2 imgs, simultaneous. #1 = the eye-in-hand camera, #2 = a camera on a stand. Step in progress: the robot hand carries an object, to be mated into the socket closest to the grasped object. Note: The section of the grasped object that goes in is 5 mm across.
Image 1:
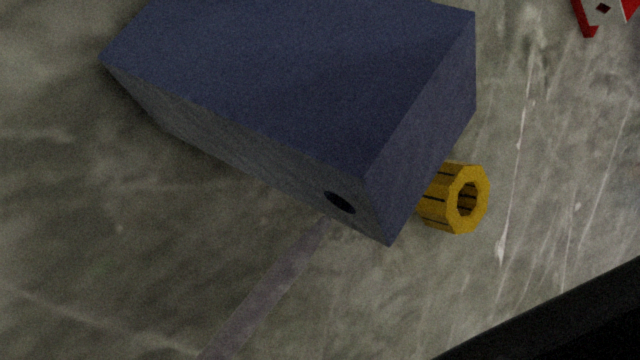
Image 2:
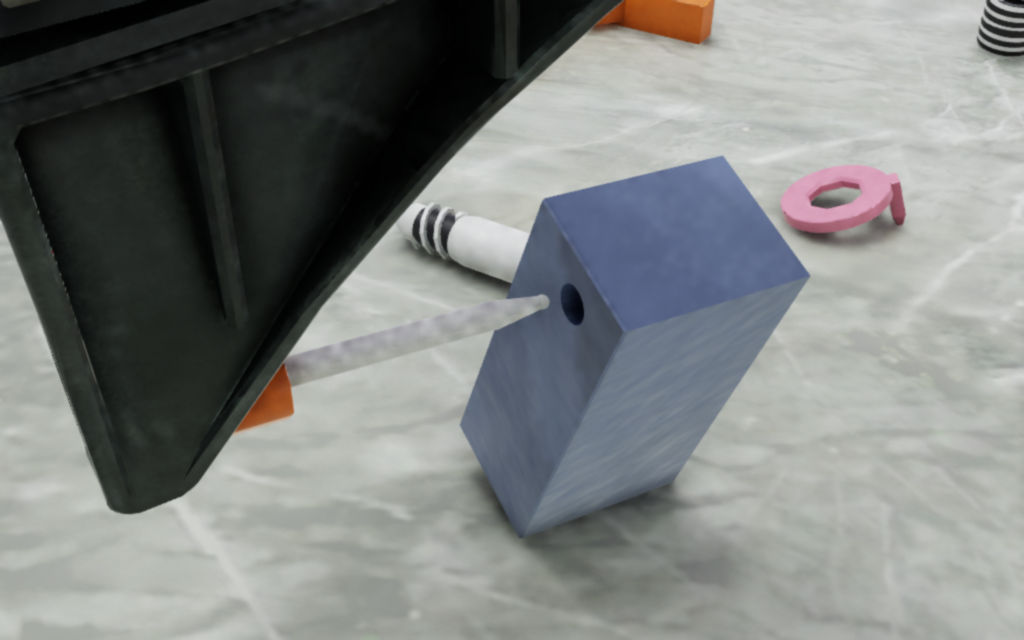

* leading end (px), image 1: [329, 217]
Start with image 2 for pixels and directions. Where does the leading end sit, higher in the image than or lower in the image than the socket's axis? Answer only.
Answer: higher
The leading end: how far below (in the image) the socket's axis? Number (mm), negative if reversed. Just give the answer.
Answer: -1.8
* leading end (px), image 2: [548, 300]
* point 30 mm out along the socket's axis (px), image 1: [251, 332]
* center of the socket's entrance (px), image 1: [339, 202]
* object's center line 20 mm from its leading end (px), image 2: [442, 329]
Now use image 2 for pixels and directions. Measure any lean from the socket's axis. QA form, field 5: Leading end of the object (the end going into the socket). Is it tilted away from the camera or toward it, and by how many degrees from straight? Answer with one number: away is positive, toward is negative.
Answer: -5°
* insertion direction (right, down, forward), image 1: [0.55, -0.78, 0.29]
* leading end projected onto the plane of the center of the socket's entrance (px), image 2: [568, 294]
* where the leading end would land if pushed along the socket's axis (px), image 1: [340, 200]
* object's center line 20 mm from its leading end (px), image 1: [262, 299]
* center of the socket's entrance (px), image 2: [572, 304]
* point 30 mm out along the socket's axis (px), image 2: [417, 348]
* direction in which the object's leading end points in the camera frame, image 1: [0.62, -0.73, 0.29]
